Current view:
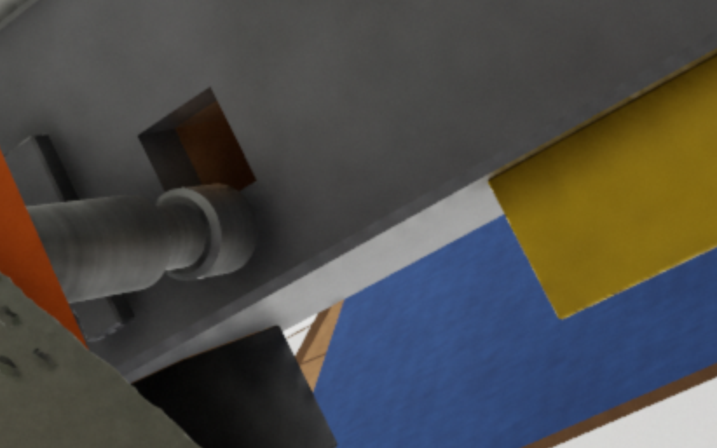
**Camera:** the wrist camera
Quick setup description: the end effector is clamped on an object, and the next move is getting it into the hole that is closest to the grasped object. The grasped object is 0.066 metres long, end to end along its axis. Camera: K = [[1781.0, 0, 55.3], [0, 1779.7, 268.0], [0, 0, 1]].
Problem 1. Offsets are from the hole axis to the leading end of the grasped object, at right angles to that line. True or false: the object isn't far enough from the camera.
True
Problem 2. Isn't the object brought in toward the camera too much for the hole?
Yes
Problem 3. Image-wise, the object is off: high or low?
Low
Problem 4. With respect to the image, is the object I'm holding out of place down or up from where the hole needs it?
down
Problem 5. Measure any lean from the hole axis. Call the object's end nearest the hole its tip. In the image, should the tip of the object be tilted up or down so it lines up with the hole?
up
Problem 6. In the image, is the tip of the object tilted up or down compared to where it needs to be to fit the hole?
down
